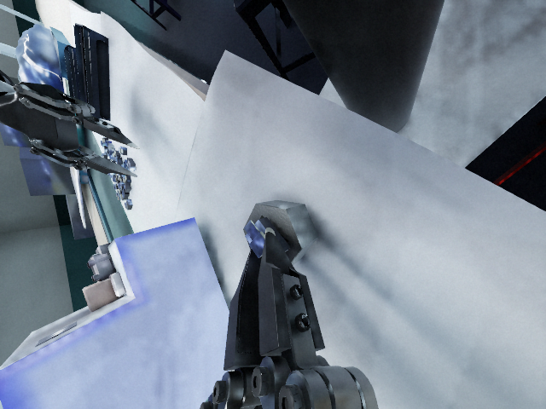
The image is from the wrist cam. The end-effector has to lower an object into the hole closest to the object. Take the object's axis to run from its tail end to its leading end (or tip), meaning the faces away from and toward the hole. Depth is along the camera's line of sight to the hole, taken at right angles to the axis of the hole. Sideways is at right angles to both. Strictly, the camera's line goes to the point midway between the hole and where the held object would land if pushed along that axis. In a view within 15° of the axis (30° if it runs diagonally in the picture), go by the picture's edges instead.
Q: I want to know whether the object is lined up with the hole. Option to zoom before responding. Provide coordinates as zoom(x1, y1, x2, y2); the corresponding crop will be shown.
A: zoom(220, 200, 320, 300)
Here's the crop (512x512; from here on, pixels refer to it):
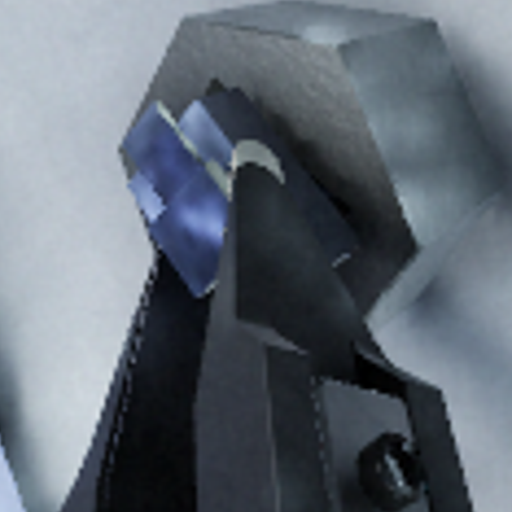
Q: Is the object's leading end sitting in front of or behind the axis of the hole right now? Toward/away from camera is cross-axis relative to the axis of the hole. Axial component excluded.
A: in front
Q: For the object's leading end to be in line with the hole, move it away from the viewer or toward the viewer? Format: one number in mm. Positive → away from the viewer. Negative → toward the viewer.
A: 2.2
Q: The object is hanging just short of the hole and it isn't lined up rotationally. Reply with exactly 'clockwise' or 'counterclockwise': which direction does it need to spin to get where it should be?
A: counterclockwise
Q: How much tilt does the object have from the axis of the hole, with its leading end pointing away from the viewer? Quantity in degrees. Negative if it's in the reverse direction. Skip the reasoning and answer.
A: 1
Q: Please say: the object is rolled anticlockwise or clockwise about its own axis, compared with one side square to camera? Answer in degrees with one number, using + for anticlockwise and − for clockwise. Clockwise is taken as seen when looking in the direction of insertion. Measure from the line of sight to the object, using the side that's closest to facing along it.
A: 15
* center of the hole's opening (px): (247,192)
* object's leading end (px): (258,202)
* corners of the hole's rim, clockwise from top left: (214,76), (351,211), (281,310), (160,176)
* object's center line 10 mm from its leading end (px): (212,226)
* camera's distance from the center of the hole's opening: 11.6 cm
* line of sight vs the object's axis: 41°
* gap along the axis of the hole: 1.2 mm
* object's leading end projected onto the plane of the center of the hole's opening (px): (264,200)
